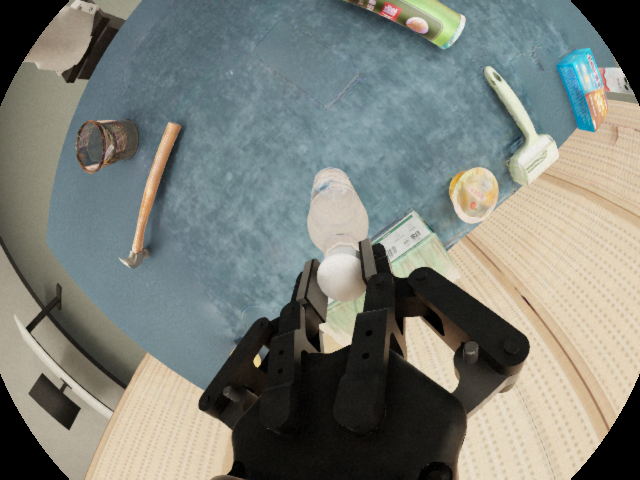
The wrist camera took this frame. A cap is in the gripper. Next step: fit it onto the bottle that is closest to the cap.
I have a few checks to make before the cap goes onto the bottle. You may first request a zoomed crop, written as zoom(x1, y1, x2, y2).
zoom(300, 200, 400, 300)
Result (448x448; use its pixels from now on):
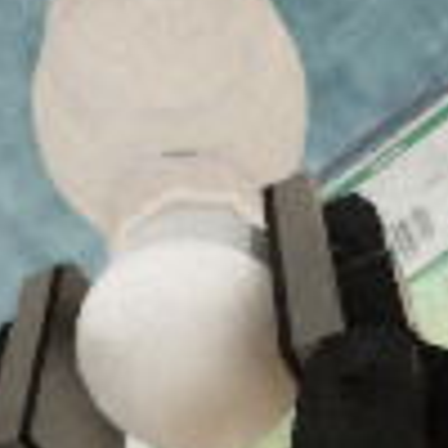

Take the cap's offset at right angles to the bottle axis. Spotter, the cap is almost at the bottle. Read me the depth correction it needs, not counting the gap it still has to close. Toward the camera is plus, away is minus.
+4 mm

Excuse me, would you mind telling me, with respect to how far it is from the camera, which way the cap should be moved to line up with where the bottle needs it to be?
Nearer the camera

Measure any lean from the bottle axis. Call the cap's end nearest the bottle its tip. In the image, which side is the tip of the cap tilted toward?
Right

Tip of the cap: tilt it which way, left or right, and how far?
9.8° to the left

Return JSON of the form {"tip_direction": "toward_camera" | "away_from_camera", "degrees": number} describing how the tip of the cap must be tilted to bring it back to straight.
{"tip_direction": "toward_camera", "degrees": 12.9}

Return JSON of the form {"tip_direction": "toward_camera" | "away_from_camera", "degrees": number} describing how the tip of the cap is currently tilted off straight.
{"tip_direction": "away_from_camera", "degrees": 12.9}
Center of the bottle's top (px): [194, 263]
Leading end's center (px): [203, 315]
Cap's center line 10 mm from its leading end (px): [194, 343]
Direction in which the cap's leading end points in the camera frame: [0.22, -0.25, 0.94]
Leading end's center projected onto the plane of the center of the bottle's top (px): [198, 285]
